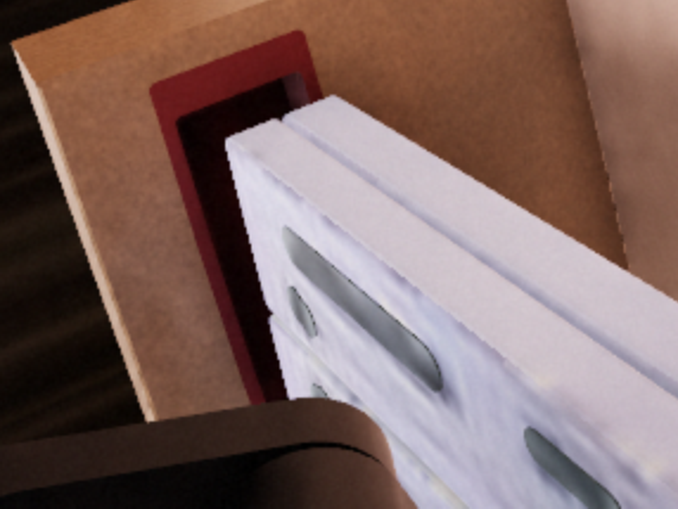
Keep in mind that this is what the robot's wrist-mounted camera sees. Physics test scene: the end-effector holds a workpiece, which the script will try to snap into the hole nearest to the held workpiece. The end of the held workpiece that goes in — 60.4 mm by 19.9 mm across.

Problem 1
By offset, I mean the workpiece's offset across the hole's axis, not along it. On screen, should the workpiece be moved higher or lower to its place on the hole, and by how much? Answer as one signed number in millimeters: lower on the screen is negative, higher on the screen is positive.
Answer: +1.1 mm
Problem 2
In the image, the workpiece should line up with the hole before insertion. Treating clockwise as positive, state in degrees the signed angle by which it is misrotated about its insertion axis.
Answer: +2°
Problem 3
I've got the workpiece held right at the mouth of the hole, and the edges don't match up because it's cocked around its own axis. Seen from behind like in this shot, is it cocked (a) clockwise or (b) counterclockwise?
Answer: a
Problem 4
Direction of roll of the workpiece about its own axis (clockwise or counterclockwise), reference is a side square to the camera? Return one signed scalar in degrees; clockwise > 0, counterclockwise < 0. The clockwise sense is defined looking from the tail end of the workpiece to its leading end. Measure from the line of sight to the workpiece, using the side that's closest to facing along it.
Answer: 29
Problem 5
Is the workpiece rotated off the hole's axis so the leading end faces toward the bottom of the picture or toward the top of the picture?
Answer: Up
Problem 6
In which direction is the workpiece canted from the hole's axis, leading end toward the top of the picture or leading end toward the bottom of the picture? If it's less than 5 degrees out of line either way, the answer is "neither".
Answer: neither
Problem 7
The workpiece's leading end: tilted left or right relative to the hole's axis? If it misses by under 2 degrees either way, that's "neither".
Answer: Left
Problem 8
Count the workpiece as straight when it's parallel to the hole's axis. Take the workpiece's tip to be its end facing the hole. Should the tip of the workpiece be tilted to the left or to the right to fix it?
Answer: The tip should be tilted to the right.
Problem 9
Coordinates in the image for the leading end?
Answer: (317, 277)
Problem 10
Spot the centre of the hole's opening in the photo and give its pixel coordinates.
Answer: (290, 263)
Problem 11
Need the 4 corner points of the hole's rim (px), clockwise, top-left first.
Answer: (171, 119), (300, 69), (395, 391), (280, 450)
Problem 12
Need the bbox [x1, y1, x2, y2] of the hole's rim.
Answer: [171, 69, 395, 450]
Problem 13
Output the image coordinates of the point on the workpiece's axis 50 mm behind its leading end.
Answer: (480, 421)
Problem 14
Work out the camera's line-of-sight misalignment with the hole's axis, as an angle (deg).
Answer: 28 degrees
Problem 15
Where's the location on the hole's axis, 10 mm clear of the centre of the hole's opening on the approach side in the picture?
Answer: (309, 285)
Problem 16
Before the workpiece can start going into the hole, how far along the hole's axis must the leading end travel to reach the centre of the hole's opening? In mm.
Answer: 5.0 mm
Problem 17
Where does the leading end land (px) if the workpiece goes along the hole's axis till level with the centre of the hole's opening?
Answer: (307, 266)
